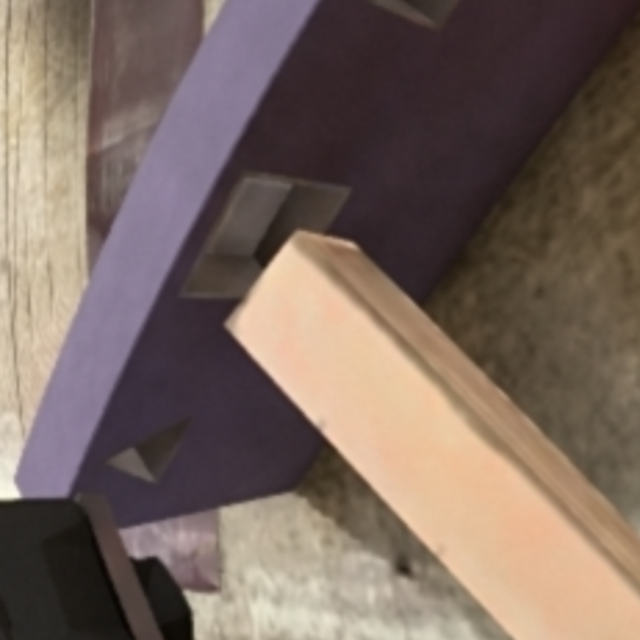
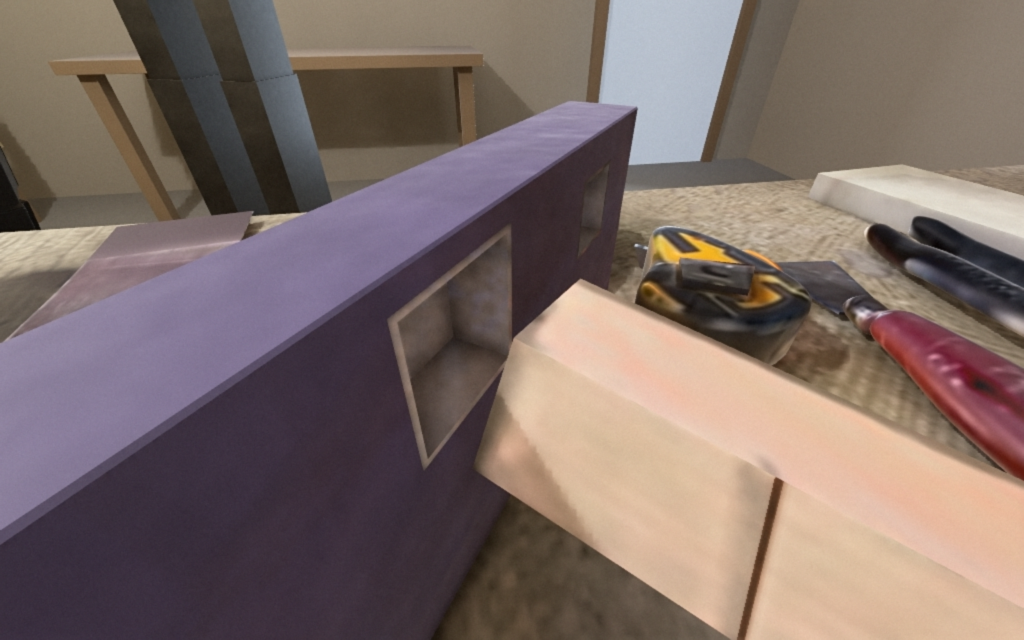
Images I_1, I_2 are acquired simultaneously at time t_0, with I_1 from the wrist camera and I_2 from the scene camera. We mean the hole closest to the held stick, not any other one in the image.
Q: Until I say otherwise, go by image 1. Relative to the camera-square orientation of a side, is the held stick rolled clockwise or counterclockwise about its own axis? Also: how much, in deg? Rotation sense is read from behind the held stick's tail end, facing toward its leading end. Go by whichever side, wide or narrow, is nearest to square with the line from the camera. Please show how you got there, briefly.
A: Across its leading end, its midline runs from (256, 325) to (326, 236)
Square to the camera, that would run from (248, 322) to (333, 240)
So it's rolled about 18° counterclockwise
Answer: counterclockwise, 18°
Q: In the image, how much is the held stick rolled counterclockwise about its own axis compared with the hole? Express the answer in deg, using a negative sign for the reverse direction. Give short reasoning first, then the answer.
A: Across its leading end, its midline runs from (256, 325) to (326, 236)
Matched to the hole, that would run from (263, 324) to (320, 236)
So it's rolled about 11° clockwise
Answer: -11
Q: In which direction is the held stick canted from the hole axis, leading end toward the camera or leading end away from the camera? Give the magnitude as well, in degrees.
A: toward, 10°
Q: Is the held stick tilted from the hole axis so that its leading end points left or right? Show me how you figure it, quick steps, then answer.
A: Leading end at (290, 281)
50 mm back along its center line: (445, 443)
If it were straight, that would be at (427, 444)
The difference has a component of 15.0 px right
At about 4.97 px/mm, that's 15.0 / 4.97 = 3.0 mm
Its tail end leans asin(3.0 / 50) = 3° that way, so its leading end points left
Answer: left
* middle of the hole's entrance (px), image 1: (266, 240)
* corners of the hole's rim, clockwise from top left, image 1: (246, 177), (345, 192), (283, 293), (184, 292)
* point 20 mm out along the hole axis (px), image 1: (313, 296)
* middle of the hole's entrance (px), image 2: (468, 343)
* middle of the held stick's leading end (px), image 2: (529, 368)
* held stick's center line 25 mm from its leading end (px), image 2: (672, 446)
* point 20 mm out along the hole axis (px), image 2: (569, 380)
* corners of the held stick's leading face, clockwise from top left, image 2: (513, 337), (580, 278), (538, 386), (472, 468)
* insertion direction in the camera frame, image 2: [-0.88, -0.28, 0.37]
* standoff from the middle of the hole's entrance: 13.2 mm
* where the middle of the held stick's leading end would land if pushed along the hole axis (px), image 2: (463, 344)
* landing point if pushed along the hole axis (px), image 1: (260, 245)
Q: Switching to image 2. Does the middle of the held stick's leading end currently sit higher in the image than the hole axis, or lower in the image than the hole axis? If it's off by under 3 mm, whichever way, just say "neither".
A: neither
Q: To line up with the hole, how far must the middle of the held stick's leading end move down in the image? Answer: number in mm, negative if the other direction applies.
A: -0.4
